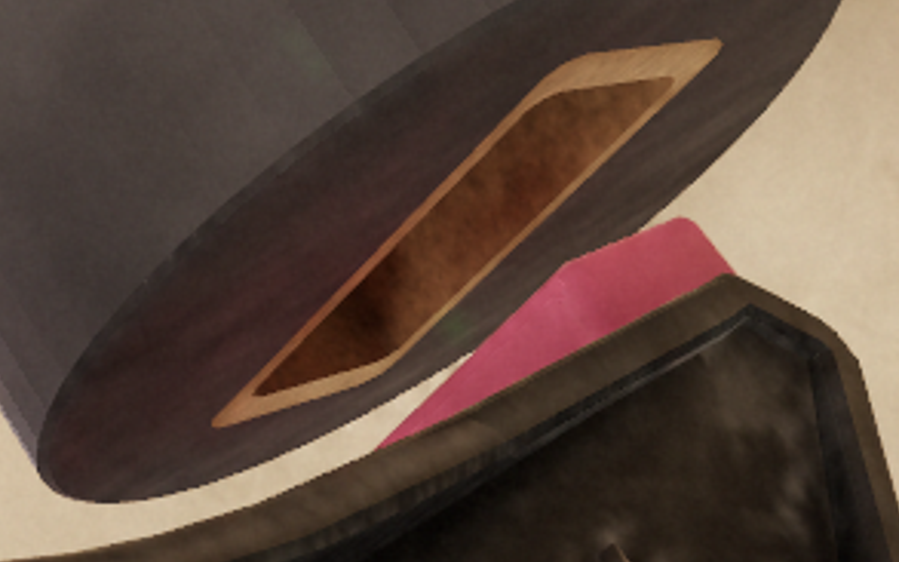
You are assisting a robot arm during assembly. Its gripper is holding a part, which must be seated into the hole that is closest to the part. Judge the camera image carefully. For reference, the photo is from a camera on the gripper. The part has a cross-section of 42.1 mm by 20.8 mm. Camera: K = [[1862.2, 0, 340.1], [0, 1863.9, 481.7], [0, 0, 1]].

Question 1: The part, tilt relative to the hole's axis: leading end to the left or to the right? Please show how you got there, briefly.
Leading end at (478, 375)
10 mm back along its center line: (547, 469)
If it were straight, that would be at (543, 471)
The difference has a component of 5.1 px to the right
At about 11.87 px/mm, that's 5.1 / 11.87 = 0.4 mm
Its back end leans asin(0.4 / 10) = 2° that way, so its leading end points to the left
Answer: Left
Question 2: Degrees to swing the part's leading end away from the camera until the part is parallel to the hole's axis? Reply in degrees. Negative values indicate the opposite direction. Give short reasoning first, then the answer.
Leading end at (478, 375)
10 mm back along its center line: (547, 469)
If it were straight, that would be at (543, 471)
The difference has a component of 0.7 px further from the camera
At about 1.68 px/mm, that's 0.7 / 1.68 = 0.4 mm
Its back end leans asin(0.4 / 10) = 2° that way, so its leading end points nearer to the camera
Answer: 2
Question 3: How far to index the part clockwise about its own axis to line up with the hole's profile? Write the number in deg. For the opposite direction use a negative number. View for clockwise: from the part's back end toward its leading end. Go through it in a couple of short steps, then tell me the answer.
Across its leading end, its midline runs from (351, 496) to (631, 230)
Matched to the hole, that would run from (343, 500) to (639, 227)
So it's rolled about 3° anticlockwise
Answer: 3
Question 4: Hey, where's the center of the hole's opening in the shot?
(455, 244)
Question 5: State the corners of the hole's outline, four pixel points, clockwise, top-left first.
(543, 93), (685, 73), (388, 358), (241, 402)
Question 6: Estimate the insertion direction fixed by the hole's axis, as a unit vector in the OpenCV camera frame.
[-0.53, -0.83, 0.20]
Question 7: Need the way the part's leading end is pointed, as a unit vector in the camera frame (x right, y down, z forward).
[-0.57, -0.80, 0.16]
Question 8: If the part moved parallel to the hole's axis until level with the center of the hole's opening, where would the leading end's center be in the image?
(410, 272)
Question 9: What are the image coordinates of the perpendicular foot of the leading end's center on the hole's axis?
(524, 346)
